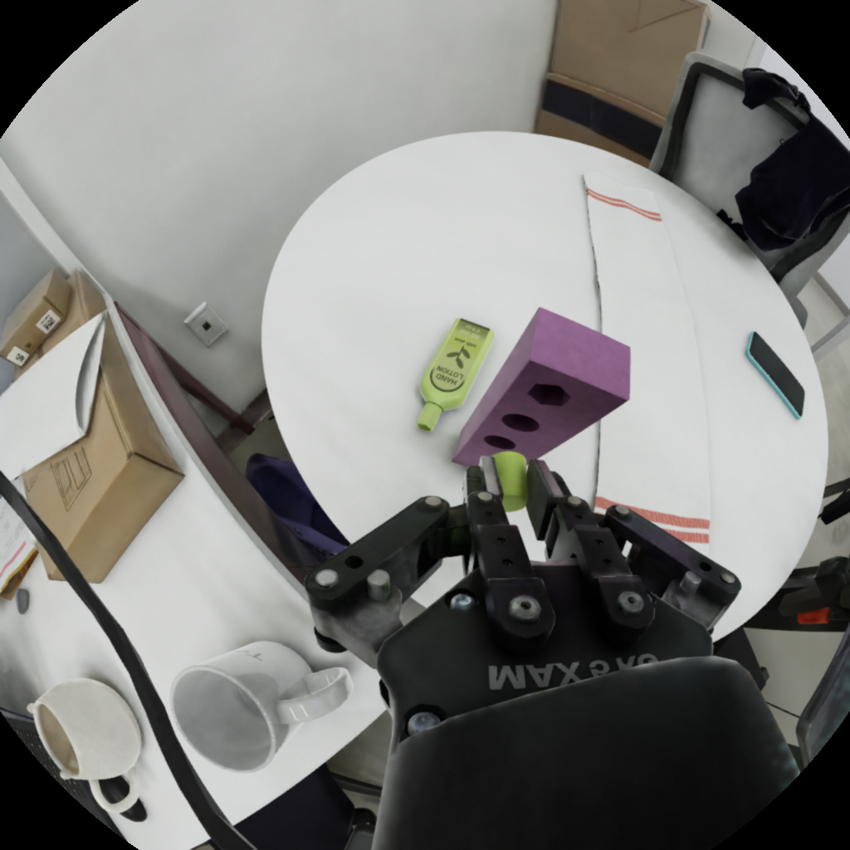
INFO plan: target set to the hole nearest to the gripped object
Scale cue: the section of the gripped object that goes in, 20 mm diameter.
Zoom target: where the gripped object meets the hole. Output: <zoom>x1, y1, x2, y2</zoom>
<zoom>400, 370, 570, 540</zoom>
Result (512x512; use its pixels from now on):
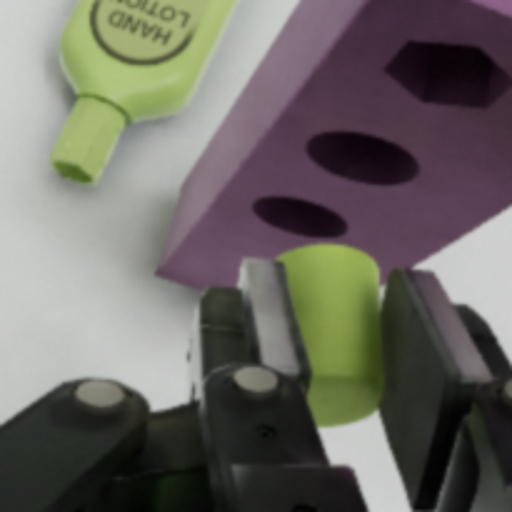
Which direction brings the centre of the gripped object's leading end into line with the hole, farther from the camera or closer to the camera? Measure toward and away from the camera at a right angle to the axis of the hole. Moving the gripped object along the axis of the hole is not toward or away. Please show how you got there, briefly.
Leading end at [321, 275], hole at [362, 159]
Gap along the axis ≈ 24.0 mm
Pushed straight in, it lands at [350, 148]
Its miss has a component of 8.2 px closer to the camera
Scale that way ≈ 2.38 px/mm
Offset = 8.2 / 2.38 = 3.4 mm
Final answer: Farther
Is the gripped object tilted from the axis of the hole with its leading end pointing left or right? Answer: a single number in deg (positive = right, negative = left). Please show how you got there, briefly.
Leading end at [321, 275]
20 mm back along its center line: [327, 381]
If it were straight, that would be at [292, 388]
The difference has a component of 32.2 px right
At about 6.19 px/mm, that's 32.2 / 6.19 = 5.2 mm
Its tail end leans asin(5.2 / 20) = 15° that way, so its leading end points left
Final answer: -15
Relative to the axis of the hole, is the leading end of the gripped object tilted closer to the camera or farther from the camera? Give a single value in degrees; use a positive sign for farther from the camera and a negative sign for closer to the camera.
+15
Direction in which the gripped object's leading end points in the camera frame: [0.07, -0.78, 0.62]
